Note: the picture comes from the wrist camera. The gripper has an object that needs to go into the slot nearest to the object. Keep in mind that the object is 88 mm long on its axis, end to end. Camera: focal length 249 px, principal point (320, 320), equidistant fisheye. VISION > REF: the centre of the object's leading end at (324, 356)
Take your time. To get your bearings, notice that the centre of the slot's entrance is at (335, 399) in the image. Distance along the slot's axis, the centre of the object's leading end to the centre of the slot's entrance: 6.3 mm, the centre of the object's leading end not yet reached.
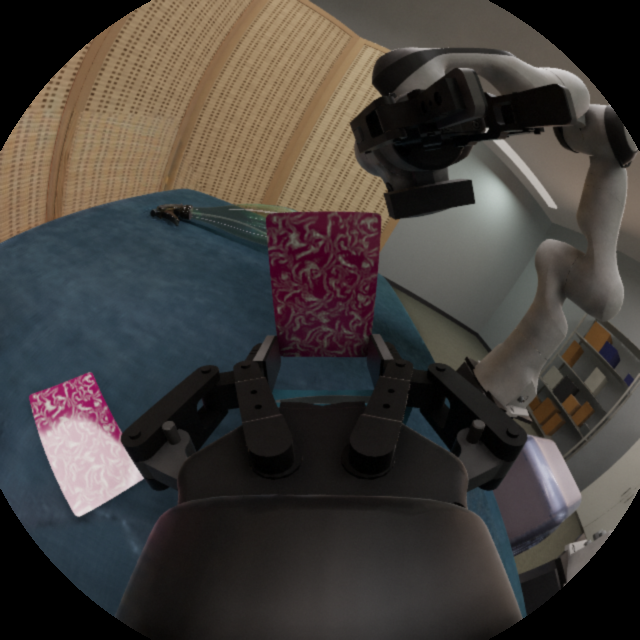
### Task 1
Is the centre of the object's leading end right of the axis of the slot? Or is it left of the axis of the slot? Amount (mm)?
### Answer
Left, 7.4 mm
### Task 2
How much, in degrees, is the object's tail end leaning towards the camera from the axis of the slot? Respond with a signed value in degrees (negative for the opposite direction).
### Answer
0
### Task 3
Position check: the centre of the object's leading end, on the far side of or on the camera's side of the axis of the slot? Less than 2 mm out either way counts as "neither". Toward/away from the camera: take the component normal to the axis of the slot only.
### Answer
Far side
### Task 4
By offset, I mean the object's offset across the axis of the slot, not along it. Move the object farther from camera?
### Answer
No
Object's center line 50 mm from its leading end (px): (324, 282)
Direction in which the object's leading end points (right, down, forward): [0.01, 0.86, 0.50]
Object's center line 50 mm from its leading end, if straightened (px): (324, 283)
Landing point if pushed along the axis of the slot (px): (324, 364)
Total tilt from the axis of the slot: 0°
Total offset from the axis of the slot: 30.8 mm
